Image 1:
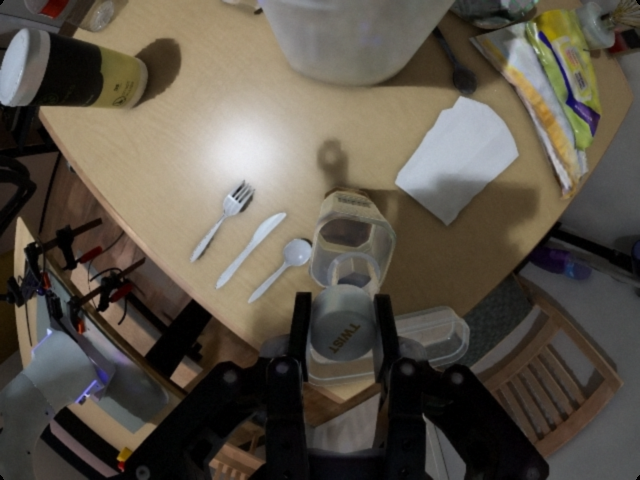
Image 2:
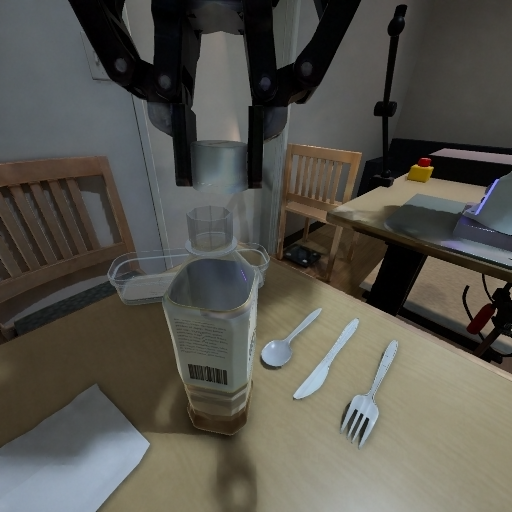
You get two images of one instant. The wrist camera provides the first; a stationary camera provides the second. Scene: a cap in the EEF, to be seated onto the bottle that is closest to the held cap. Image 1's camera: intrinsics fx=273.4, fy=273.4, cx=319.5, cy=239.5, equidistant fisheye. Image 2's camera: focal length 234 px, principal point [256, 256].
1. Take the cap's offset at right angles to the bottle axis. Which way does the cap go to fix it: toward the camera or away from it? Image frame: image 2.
Toward the camera, 2.2 mm.

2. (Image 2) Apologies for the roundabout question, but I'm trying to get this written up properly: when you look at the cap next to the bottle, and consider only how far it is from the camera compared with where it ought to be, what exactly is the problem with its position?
It's too far from the camera

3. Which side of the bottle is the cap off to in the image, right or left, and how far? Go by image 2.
Right, 7.6 mm

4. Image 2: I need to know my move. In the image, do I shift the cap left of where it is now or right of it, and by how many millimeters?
Left of it, 7.6 mm
